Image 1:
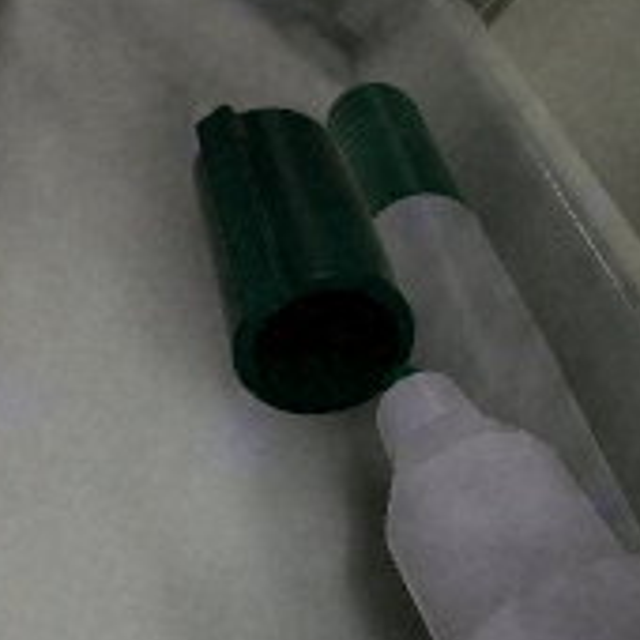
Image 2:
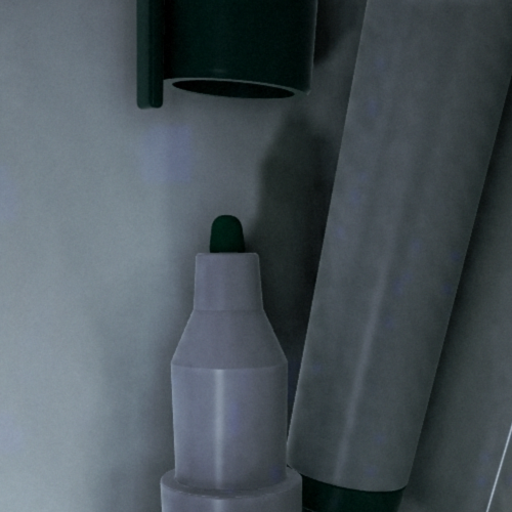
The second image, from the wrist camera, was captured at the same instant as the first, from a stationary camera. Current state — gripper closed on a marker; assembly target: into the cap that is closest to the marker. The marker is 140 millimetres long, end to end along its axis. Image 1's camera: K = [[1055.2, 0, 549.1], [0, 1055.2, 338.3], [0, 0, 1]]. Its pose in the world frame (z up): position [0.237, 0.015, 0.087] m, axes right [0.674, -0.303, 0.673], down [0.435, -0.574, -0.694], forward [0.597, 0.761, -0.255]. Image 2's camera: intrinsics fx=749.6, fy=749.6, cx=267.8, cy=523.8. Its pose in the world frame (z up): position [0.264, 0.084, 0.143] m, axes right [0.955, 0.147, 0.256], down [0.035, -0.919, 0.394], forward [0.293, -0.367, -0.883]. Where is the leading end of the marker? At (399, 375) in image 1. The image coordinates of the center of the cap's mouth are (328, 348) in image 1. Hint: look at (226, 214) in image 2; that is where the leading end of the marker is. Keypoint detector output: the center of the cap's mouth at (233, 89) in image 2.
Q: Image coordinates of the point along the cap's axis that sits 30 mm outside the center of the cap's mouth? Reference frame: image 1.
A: (410, 598)

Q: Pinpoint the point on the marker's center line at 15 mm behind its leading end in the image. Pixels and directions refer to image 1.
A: (470, 495)

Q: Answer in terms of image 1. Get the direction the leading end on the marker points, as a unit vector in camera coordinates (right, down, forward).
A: [-0.45, -0.56, 0.70]

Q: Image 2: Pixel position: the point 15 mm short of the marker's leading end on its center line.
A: (229, 352)

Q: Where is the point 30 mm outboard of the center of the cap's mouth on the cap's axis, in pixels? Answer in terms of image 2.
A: (222, 355)

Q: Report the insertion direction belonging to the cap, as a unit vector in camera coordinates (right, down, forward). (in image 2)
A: [0.07, -0.91, -0.40]

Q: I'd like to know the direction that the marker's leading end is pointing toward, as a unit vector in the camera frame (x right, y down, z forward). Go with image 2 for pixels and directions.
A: [0.00, -0.95, -0.32]

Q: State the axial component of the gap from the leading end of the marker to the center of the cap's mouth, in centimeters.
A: 1.30

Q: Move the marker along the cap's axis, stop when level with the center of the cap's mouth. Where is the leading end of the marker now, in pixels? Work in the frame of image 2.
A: (232, 80)

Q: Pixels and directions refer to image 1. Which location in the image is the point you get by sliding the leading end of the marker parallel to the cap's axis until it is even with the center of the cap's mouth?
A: (363, 285)

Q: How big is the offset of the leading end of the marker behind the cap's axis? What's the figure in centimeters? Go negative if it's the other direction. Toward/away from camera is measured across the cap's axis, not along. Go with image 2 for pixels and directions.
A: -0.77

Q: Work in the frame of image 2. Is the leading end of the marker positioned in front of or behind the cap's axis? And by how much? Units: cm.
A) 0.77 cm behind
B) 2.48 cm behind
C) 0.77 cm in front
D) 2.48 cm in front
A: C

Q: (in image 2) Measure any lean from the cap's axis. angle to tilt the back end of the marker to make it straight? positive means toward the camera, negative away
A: -5°

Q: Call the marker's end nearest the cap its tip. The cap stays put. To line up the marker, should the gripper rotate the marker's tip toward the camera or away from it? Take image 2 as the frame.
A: Rotate the tip 5° toward the camera.

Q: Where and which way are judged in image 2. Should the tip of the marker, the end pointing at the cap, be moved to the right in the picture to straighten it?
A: Yes

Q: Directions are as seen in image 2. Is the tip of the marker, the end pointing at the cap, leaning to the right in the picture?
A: No

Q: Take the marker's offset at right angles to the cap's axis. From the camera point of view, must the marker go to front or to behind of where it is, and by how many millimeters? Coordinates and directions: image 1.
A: To behind, 5.9 mm

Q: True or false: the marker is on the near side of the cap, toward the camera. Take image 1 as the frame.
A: True
